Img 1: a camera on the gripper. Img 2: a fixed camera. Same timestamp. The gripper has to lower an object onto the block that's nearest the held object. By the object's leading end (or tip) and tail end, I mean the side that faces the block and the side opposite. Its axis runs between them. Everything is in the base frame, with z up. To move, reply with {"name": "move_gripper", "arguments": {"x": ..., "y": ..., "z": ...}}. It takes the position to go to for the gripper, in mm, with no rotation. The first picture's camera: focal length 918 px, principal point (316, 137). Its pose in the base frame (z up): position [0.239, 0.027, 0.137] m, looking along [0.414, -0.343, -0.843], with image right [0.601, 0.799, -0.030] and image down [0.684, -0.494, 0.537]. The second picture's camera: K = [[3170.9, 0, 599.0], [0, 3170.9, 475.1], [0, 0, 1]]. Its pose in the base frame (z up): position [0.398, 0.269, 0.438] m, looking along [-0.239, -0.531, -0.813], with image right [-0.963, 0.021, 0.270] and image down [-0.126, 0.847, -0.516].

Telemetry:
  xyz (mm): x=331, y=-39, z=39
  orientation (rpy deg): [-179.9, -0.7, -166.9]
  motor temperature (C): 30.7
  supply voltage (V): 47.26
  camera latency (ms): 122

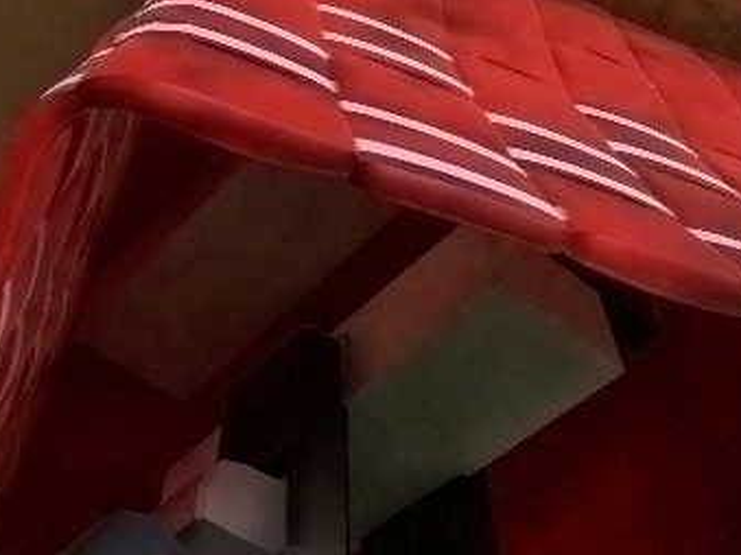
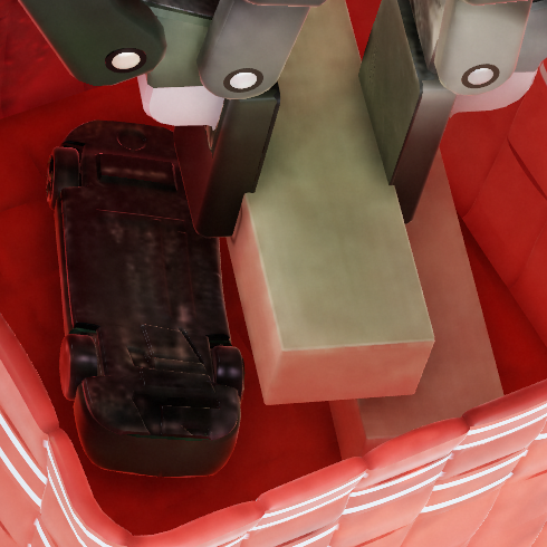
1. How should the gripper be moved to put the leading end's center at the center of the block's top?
{"name": "move_gripper", "arguments": {"x": 310, "y": -47, "z": 21}}
